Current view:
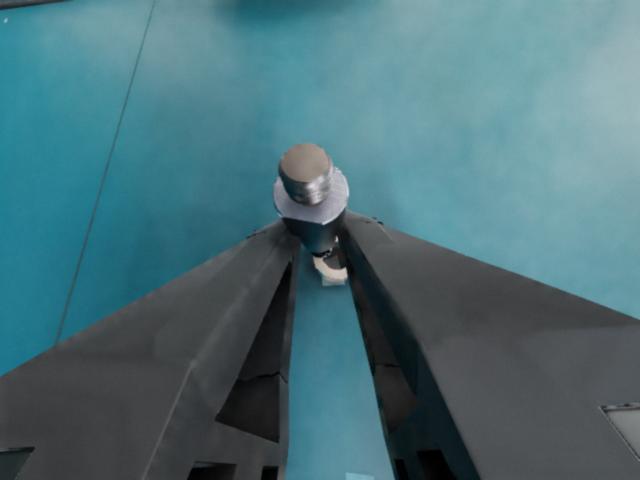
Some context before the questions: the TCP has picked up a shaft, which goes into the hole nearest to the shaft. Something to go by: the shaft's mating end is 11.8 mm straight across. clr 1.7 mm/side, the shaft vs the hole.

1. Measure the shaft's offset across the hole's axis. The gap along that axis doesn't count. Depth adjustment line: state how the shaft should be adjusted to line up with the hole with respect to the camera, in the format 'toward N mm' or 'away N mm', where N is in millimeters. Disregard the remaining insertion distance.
toward 2.0 mm
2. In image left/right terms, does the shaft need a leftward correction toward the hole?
No
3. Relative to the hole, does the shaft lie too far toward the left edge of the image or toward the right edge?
It lies too far toward the left edge.
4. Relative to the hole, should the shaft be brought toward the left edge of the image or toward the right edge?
It should be brought toward the right edge.
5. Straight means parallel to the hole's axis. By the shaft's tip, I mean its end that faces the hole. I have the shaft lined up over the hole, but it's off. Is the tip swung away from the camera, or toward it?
Away from the camera.
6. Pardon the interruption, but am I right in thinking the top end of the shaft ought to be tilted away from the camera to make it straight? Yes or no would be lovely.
Yes
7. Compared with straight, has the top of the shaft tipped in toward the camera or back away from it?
It has tipped 2.3 degrees in toward the camera.
